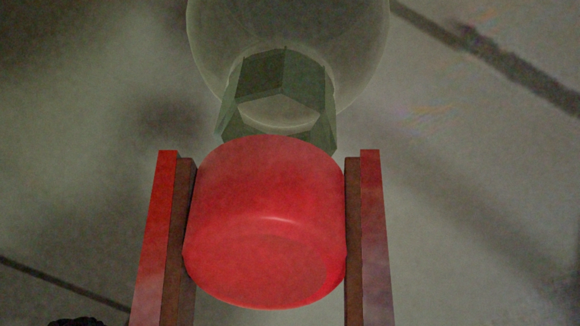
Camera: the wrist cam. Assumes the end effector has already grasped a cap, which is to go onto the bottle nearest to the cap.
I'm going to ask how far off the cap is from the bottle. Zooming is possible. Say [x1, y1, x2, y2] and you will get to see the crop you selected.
[110, 10, 400, 300]
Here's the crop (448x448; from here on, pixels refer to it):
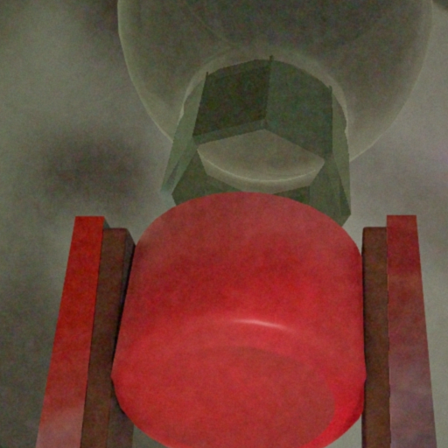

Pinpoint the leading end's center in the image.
[249, 265]

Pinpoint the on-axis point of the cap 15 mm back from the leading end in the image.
[242, 352]

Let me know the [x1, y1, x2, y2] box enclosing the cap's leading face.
[139, 184, 360, 333]

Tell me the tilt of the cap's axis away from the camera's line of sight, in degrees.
48

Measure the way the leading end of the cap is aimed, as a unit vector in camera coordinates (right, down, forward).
[0.04, -0.72, 0.69]

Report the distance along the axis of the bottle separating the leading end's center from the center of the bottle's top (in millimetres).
4.2

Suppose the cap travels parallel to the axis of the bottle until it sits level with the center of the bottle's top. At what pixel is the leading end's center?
[251, 247]

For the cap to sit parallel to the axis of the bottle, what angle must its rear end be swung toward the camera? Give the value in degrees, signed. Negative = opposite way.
12

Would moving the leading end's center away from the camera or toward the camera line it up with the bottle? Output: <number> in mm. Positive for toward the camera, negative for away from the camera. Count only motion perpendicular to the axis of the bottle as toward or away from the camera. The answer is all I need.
7.4

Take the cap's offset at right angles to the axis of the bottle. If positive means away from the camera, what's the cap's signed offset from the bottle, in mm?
+7.4 mm

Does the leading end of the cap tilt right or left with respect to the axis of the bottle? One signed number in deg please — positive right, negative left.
-1

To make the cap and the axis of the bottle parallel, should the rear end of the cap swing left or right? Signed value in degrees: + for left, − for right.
1
